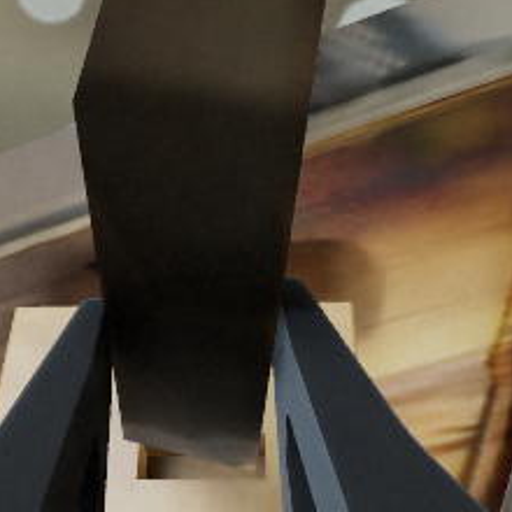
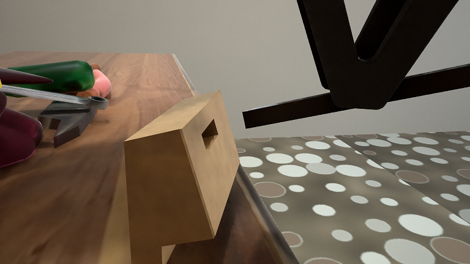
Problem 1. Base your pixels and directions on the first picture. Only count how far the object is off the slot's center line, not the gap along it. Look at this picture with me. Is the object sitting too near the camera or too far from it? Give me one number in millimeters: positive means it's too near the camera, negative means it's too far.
+3.2 mm
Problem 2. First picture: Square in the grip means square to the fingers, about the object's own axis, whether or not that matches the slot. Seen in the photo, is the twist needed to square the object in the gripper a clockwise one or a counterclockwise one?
It's a counterclockwise twist.
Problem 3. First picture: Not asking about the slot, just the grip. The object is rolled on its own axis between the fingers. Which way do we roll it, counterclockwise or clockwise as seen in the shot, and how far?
Counterclockwise, 13.2°
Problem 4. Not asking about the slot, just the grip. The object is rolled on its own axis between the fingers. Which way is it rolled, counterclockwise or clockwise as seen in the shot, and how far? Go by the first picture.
Clockwise, 13.2°
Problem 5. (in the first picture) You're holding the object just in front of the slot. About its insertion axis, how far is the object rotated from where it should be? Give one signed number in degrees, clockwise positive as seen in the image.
+10.4°
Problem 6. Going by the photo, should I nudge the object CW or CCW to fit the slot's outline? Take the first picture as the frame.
Nudge it 10.4° CCW.
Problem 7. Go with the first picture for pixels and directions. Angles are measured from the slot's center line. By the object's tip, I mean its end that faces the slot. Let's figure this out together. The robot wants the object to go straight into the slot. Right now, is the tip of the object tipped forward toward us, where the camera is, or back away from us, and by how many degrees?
Back away from us, 1.6 degrees.
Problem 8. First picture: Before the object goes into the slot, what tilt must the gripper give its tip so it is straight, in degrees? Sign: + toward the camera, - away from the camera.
+1.6°
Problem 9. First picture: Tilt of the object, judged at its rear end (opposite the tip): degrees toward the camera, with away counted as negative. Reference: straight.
1.6°
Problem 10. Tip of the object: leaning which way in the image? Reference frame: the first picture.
Left
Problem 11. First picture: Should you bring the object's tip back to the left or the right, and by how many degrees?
The right, 5.4°
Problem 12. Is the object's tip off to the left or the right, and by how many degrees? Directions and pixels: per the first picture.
The left, 5.4°
